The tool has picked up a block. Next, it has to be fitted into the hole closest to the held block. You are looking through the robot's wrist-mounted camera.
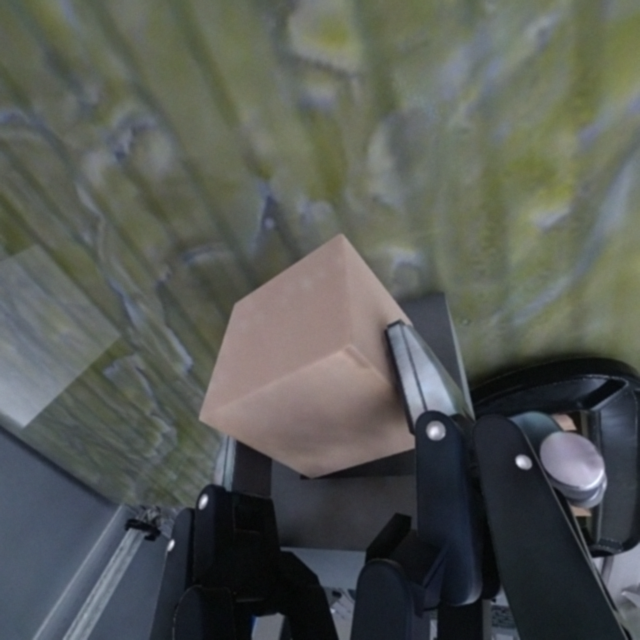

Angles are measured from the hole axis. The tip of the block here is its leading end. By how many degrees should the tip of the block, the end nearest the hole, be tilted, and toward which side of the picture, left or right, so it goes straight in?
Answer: 14° to the left
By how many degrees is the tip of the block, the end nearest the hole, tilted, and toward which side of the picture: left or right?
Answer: 14° to the right
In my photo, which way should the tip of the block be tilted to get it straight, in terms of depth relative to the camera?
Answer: Toward the camera
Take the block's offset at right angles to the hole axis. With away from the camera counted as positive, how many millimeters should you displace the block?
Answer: 2.4 mm
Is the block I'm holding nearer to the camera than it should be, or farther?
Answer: It's nearer than it should be.
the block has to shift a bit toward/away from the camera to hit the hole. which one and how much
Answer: away, 2.4 mm
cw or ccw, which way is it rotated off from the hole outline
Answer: ccw
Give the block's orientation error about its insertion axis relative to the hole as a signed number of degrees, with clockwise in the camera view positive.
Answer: -6°
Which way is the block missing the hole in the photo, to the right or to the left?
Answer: It's missing it to the right.
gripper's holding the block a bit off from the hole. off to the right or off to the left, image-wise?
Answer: to the right
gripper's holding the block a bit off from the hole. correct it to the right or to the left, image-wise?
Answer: to the left
